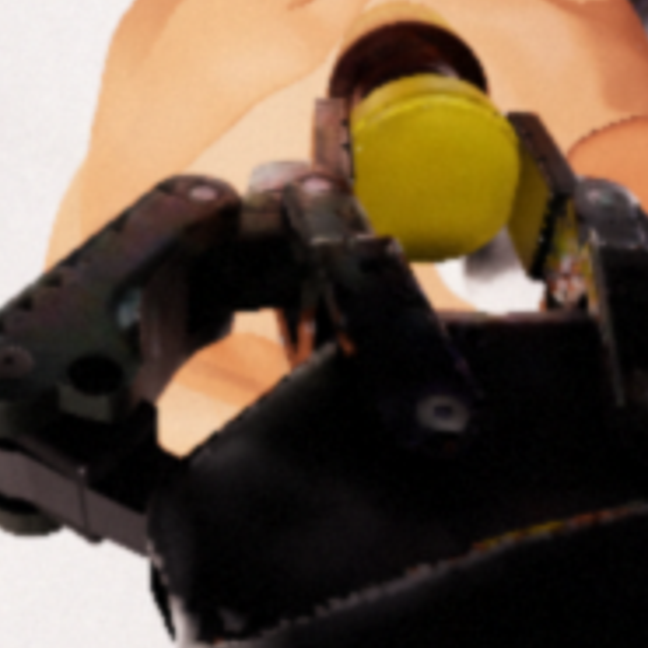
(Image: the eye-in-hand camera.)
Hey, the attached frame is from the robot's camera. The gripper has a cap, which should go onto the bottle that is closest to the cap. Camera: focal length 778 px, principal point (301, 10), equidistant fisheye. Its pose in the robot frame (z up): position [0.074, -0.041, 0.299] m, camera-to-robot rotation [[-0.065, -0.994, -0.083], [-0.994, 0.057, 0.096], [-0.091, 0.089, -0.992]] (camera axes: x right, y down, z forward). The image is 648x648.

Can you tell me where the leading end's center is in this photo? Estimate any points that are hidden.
(423, 159)
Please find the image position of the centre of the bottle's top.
(412, 123)
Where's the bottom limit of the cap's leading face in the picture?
(418, 235)
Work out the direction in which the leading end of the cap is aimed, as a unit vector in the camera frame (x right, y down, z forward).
[0.01, -0.26, 0.97]
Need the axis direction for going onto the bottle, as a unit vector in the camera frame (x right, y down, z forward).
[0.09, -0.09, 0.99]
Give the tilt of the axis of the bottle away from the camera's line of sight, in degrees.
14
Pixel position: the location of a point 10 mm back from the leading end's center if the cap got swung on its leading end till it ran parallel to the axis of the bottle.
(426, 172)
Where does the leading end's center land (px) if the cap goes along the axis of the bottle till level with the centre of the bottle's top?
(415, 122)
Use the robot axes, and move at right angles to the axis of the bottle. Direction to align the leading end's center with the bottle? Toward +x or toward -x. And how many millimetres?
0.0 mm
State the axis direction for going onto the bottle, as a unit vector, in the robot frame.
[0.00, 0.00, -1.00]
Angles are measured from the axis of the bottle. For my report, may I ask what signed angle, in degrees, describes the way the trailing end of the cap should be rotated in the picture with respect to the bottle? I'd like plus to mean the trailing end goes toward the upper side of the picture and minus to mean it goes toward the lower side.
+10°
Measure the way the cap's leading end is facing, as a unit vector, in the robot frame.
[0.18, 0.07, -0.98]
